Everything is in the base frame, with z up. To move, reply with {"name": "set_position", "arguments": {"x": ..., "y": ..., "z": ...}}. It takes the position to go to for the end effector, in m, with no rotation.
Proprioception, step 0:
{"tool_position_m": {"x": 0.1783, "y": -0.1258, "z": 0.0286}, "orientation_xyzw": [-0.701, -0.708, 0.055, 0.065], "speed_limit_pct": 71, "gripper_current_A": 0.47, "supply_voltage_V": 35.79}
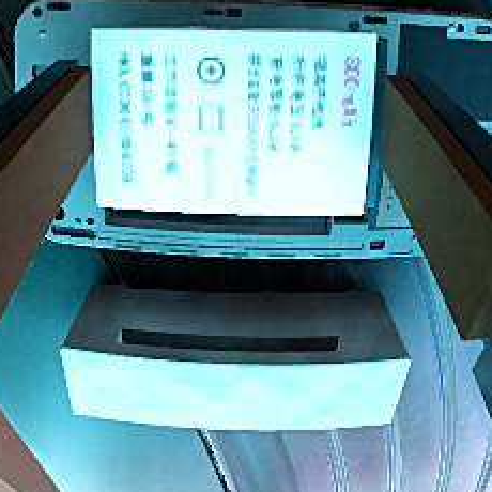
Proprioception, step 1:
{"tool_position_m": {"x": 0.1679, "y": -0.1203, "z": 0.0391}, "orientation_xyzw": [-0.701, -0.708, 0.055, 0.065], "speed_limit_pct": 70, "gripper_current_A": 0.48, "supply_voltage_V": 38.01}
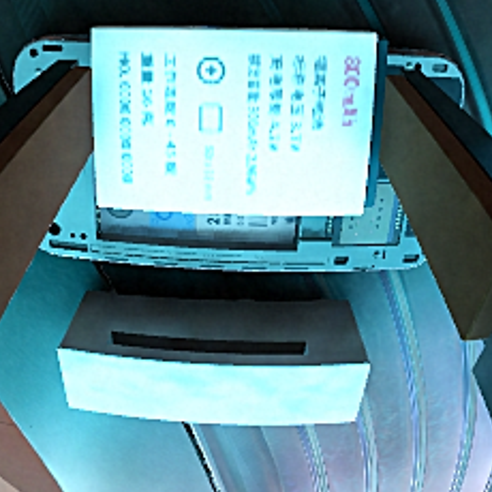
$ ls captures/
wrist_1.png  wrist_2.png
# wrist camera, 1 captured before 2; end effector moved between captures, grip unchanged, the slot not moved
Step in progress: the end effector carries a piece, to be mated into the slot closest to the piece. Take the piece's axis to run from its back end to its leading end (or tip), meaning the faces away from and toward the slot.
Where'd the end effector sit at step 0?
{"x": 0.1783, "y": -0.1258, "z": 0.0286}
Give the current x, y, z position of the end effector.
{"x": 0.1679, "y": -0.1203, "z": 0.0391}
